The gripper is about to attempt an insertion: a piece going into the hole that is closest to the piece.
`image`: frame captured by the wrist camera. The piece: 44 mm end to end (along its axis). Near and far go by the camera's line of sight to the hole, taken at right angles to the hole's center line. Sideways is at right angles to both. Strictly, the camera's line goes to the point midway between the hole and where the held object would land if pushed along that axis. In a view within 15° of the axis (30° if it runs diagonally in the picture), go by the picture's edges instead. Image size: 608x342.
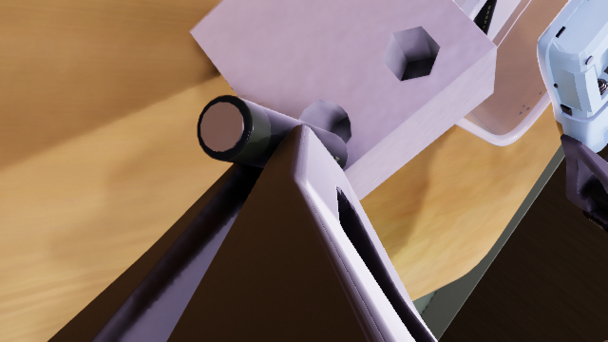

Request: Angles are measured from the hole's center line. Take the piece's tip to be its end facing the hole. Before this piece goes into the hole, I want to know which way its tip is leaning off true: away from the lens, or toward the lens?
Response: Toward the lens
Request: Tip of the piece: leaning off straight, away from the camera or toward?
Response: Toward
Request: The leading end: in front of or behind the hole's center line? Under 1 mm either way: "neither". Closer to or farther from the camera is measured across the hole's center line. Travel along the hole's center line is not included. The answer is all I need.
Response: in front
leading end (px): (329, 156)
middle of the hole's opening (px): (323, 128)
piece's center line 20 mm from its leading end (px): (289, 145)
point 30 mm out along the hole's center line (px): (277, 105)
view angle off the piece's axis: 23°
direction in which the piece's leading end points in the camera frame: [0.42, 0.08, 0.90]
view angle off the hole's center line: 18°
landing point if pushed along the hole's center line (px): (331, 156)
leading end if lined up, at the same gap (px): (321, 127)
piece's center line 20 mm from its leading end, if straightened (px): (301, 147)
